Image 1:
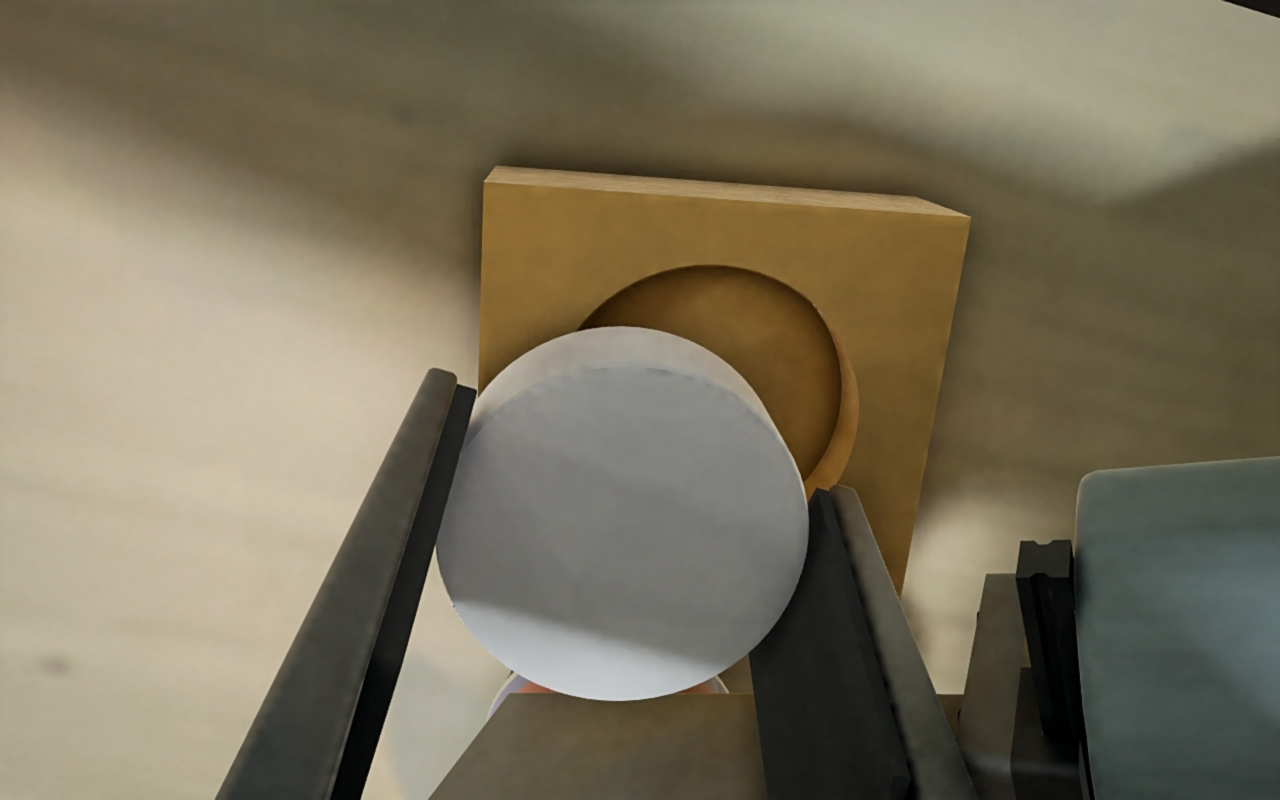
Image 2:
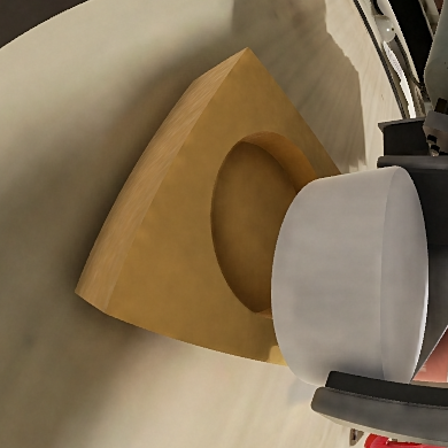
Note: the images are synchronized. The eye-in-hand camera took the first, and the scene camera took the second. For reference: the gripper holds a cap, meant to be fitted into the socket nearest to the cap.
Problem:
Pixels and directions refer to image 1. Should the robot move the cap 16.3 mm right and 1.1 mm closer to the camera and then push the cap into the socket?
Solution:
Yes. It's already straight, so go ahead.
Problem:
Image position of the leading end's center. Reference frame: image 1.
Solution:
(618, 487)
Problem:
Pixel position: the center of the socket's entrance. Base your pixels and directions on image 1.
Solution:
(703, 420)
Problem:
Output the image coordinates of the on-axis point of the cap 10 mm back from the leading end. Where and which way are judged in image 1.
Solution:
(621, 514)
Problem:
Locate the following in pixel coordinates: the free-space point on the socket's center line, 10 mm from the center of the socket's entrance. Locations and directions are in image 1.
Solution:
(711, 441)
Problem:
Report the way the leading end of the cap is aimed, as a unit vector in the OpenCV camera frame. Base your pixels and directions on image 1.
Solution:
[-0.06, -0.32, 0.95]
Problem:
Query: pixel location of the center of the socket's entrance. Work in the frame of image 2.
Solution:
(284, 223)
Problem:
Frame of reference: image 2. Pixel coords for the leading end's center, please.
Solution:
(336, 282)
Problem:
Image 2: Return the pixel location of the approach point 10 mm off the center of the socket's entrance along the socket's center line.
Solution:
(314, 220)
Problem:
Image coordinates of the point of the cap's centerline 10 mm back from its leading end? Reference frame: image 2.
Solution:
(374, 282)
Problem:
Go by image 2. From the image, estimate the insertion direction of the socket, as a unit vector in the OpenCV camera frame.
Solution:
[-0.81, 0.09, 0.58]
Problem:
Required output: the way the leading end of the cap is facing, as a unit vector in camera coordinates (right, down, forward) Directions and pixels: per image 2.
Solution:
[-0.81, 0.09, 0.58]
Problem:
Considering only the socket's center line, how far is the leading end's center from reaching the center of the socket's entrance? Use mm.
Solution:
16.6 mm
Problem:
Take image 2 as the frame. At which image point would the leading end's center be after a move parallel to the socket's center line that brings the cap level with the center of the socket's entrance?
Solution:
(283, 280)
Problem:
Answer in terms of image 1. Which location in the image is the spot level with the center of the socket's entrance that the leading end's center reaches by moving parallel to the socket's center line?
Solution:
(614, 448)
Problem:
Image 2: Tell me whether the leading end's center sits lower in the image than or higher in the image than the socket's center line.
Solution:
Lower
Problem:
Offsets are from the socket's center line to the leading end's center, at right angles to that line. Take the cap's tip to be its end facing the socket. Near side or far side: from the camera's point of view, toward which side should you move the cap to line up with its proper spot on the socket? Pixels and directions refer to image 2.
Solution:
Far side
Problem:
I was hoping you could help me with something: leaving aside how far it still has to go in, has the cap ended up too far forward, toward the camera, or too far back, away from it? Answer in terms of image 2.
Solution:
forward
